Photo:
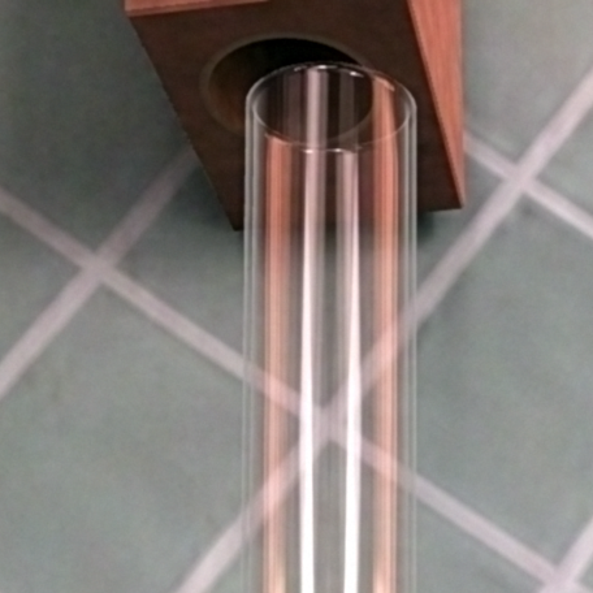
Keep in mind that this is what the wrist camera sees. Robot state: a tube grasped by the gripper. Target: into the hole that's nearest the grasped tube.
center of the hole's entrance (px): (291, 92)
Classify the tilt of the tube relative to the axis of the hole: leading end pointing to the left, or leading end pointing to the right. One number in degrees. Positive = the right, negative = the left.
0
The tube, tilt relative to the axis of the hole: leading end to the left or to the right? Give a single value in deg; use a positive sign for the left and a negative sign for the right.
0
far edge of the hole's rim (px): (292, 142)
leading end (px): (331, 105)
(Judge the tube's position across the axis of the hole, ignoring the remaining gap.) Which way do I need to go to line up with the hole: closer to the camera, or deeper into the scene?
Deeper into the scene.
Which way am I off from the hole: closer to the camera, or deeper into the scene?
Closer to the camera.
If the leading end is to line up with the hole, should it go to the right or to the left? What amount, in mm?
4.8 mm left
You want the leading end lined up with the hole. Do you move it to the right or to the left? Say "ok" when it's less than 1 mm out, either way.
left
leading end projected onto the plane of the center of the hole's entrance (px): (331, 27)
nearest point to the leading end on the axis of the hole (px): (291, 167)
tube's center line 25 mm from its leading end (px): (330, 310)
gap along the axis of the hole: 10.5 mm
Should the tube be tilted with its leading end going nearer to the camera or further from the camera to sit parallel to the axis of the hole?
further
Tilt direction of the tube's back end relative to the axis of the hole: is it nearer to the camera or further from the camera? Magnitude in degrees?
7° further
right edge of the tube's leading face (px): (415, 109)
